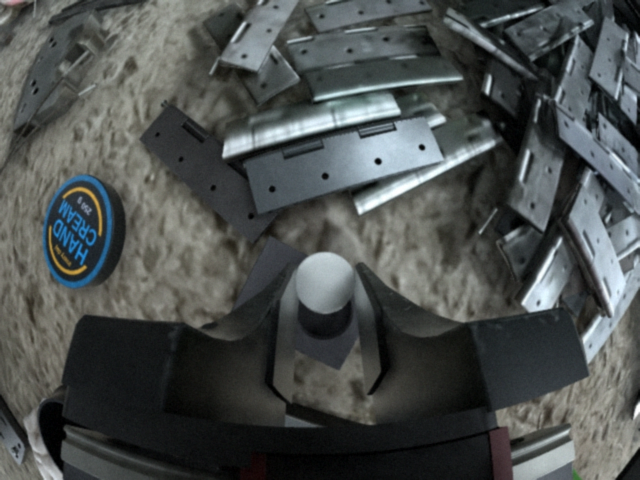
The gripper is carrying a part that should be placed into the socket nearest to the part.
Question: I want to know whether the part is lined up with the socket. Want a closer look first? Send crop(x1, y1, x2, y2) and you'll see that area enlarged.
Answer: crop(250, 180, 460, 390)
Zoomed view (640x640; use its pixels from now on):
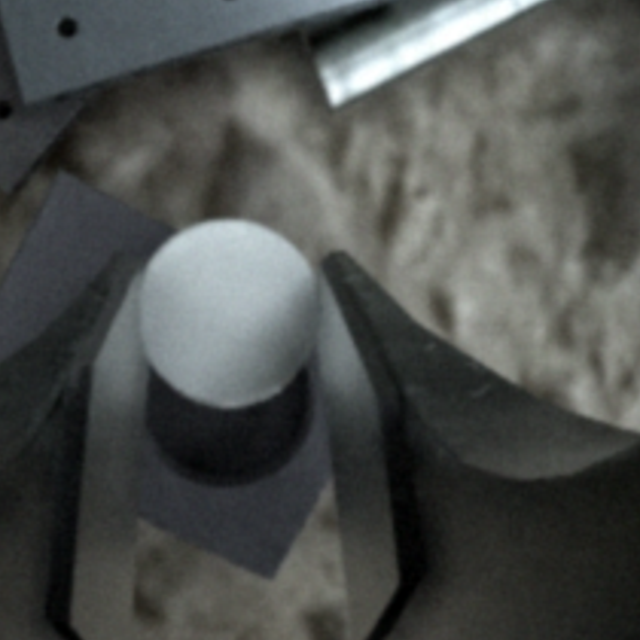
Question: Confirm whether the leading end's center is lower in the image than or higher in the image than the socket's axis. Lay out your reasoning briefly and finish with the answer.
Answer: Leading end at x=228, y=322, socket at x=225, y=400
Gap along the axis ≈ 5.5 mm
Pushed straight in, it lands at x=227, y=320
Its miss has a component of 80.4 px toward the top of the picture
Scale that way ≈ 5.46 px/mm
Offset = 80.4 / 5.46 = 14.7 mm
Answer: higher
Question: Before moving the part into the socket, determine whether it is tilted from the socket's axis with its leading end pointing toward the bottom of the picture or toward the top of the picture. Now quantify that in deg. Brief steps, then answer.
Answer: Leading end at x=228, y=322
10 mm back along its center line: x=227, y=313
If it were straight, that would be at x=230, y=326
The difference has a component of 12.4 px toward the top of the picture
At about 6.09 px/mm, that's 12.4 / 6.09 = 2.0 mm
Its tail end leans asin(2.0 / 10) = 12° that way, so its leading end points toward the bottom of the picture
Answer: 12° down
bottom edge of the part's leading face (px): x=228, y=408
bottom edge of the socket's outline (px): x=225, y=487
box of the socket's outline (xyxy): [136, 312, 314, 487]
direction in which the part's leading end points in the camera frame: [0.03, 0.30, 0.95]
